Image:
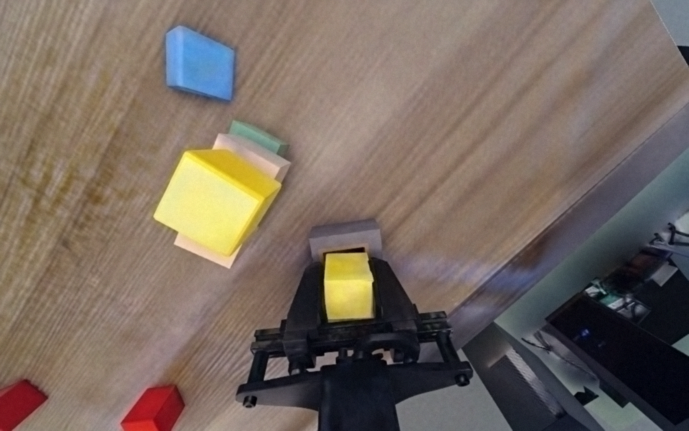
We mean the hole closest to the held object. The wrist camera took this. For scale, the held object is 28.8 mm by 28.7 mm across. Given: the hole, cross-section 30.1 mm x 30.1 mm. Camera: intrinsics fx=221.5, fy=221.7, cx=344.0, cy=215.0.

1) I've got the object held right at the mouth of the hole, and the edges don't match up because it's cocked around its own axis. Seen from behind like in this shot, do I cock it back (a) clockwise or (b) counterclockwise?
b
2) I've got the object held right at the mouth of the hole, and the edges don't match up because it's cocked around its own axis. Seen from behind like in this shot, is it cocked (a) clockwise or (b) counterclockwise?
a
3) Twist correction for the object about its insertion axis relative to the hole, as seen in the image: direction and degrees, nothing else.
counterclockwise 7°
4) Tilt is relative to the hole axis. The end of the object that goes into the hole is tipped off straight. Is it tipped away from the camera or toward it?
toward
